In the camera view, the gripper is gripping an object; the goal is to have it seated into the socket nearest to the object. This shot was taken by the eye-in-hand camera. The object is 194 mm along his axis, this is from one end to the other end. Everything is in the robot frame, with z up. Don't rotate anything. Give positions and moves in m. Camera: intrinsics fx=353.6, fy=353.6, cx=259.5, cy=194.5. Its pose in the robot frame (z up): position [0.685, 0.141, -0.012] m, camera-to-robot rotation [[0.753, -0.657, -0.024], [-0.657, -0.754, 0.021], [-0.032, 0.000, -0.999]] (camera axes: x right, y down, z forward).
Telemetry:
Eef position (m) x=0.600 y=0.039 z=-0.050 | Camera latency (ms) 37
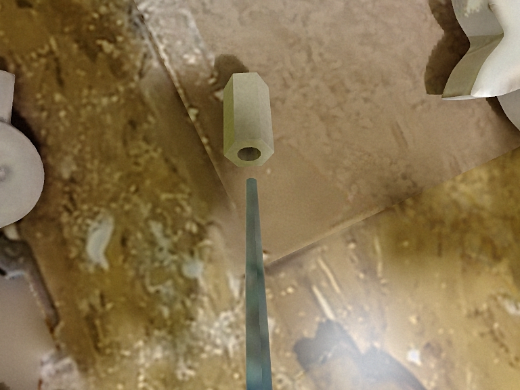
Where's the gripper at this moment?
x=0.600 y=0.039 z=-0.050
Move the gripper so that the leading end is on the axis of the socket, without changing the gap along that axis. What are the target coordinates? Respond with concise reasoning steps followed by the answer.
Now at x=0.600 y=0.039 z=-0.050
Move by x=-0.001 y=-0.001 z=-0.002
x: 0.600 - 0.001 = 0.599
y: 0.039 - 0.001 = 0.038
z: -0.050 - 0.002 = -0.052
Final answer: x=0.599 y=0.038 z=-0.052
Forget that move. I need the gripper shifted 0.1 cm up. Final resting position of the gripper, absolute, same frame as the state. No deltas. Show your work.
Now at x=0.600 y=0.039 z=-0.050
Move by x=0.000 y=0.000 z=0.001
x: 0.600 + 0.000 = 0.600
y: 0.039 + 0.000 = 0.039
z: -0.050 + 0.001 = -0.049
Final answer: x=0.600 y=0.039 z=-0.049
